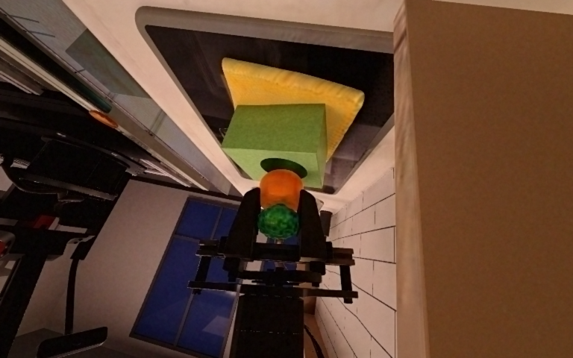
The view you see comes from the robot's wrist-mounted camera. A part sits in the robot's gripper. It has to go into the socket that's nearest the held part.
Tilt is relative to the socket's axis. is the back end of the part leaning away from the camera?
no

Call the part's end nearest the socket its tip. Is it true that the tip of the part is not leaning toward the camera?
Yes

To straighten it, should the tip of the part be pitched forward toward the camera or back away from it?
The tip should be pitched forward toward the camera.

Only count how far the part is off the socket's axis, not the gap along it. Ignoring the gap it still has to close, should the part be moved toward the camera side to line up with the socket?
Yes

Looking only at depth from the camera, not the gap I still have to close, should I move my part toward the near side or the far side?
Toward the near side.

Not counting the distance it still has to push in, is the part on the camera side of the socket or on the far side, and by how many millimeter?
On the far side, 7 mm.

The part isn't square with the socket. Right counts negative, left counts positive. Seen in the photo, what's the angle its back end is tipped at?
-7°
